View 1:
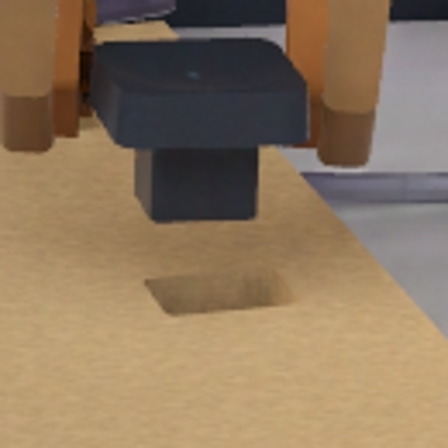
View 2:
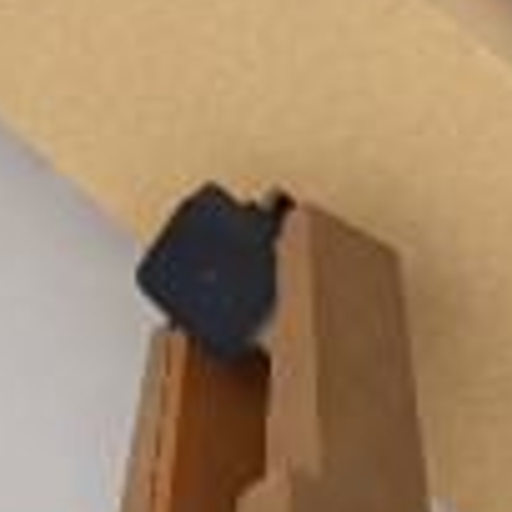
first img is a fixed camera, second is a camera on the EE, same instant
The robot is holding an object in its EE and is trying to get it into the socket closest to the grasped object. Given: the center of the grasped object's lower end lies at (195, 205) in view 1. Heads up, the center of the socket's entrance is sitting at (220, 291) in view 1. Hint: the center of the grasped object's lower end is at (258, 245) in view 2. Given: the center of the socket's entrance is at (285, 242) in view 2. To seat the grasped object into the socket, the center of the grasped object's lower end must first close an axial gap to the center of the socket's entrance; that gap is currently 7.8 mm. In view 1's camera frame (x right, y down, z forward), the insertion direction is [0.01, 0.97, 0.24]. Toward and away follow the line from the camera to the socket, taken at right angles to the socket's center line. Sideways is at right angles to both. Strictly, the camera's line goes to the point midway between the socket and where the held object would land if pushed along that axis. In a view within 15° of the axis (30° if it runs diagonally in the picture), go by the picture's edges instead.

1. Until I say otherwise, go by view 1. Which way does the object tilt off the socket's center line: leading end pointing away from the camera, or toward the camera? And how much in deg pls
1.9° away
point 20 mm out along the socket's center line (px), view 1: (212, 50)

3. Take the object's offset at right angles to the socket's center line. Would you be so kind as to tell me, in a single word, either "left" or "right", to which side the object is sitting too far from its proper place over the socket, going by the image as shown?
left

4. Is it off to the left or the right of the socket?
left
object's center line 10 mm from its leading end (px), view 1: (199, 84)

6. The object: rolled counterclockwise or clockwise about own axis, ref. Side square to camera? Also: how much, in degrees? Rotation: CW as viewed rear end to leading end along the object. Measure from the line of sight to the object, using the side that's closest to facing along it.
11.6° counterclockwise
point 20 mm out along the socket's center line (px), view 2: (209, 303)
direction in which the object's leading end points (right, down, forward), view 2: [0.43, -0.15, 0.89]

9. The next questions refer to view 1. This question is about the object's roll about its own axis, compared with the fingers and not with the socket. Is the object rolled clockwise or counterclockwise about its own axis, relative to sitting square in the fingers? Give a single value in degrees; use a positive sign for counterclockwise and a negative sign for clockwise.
11.9

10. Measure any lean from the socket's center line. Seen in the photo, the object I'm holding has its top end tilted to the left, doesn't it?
No

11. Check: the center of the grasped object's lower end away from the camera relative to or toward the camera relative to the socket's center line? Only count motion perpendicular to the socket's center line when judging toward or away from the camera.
toward

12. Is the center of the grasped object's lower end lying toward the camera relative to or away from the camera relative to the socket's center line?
toward
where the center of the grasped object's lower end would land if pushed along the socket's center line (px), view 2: (285, 224)
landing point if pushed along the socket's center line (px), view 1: (198, 298)
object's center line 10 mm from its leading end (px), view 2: (213, 276)
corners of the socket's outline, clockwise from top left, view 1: (140, 279), (272, 266), (302, 303), (167, 317)
